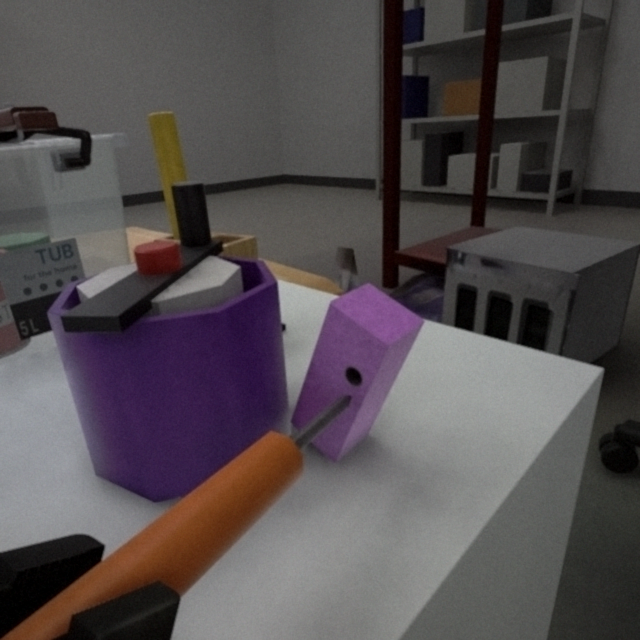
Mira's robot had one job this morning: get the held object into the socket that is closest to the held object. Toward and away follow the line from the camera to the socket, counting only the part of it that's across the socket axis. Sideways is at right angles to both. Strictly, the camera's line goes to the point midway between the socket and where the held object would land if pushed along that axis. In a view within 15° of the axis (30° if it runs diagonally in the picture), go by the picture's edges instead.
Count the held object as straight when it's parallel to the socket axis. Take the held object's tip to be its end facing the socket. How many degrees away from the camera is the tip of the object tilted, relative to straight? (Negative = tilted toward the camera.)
11°
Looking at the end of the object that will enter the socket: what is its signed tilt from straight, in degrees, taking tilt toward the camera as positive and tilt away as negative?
-11°
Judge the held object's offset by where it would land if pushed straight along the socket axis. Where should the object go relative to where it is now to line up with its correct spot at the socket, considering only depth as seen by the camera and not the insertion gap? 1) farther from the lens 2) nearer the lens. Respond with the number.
2
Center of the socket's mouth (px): (353, 376)
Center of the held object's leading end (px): (349, 396)
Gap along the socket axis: 2 mm
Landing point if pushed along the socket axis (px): (352, 394)
